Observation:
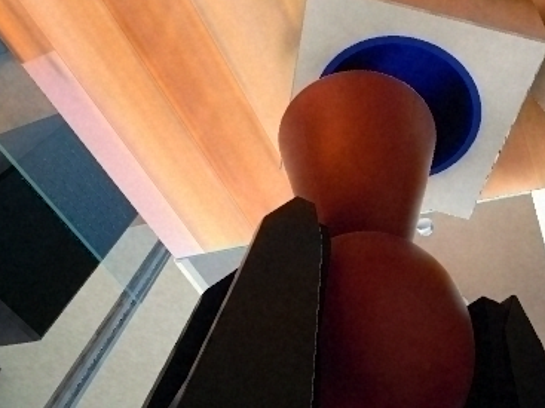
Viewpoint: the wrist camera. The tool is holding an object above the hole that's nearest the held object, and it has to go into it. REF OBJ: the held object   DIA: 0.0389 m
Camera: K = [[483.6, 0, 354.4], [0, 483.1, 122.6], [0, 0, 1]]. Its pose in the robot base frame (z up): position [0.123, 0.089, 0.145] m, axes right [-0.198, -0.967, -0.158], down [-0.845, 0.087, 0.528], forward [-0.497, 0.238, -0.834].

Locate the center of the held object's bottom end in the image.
(357, 138)
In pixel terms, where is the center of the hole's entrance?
(395, 114)
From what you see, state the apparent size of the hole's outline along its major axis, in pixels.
153
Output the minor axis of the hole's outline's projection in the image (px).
130
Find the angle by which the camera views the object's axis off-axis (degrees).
34
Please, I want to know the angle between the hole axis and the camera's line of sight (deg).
31
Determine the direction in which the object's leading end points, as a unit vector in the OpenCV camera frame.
[-0.03, -0.53, 0.85]
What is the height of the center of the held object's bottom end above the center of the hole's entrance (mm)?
14.2
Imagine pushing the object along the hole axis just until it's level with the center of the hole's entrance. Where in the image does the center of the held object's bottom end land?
(365, 110)
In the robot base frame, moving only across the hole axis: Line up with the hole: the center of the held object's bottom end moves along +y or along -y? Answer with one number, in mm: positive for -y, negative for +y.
8.0
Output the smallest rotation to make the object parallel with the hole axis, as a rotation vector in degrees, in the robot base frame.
[-11, 2, 0]
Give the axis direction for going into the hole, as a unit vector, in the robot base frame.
[0.00, 0.00, -1.00]
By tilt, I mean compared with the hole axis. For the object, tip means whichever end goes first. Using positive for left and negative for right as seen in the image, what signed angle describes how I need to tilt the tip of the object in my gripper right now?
-11°
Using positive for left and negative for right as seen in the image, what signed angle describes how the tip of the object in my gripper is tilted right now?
11°
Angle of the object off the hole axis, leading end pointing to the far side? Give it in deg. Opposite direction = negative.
2
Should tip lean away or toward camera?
toward
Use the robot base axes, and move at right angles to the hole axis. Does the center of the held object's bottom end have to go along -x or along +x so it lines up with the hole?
-x
